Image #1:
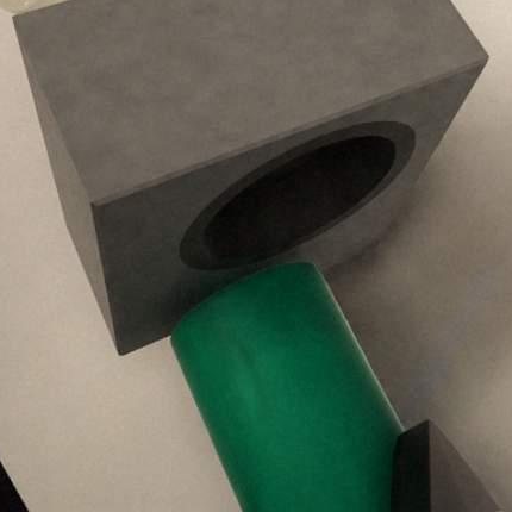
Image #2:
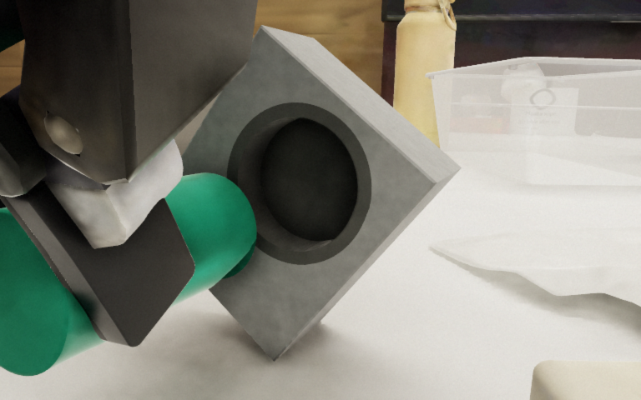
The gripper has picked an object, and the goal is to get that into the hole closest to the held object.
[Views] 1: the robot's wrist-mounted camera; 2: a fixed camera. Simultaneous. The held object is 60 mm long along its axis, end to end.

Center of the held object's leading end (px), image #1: (244, 303)
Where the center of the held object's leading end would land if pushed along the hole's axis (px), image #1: (232, 277)
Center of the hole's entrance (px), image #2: (294, 185)
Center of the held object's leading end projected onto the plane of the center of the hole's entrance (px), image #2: (223, 223)
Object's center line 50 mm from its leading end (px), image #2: (56, 277)

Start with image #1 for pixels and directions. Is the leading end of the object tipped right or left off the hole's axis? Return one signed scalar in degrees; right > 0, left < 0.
-0.2
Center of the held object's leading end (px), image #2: (211, 227)
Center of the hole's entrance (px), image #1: (300, 201)
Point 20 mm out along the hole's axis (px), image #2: (253, 198)

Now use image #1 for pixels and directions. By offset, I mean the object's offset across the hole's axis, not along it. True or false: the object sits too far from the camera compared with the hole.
True
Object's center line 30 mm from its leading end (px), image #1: (318, 455)
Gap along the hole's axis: 5.5 mm
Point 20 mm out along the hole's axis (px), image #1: (357, 307)

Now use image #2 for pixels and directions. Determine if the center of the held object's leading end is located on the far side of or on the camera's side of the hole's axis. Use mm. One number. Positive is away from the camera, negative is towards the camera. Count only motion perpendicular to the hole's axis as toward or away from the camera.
+26.7
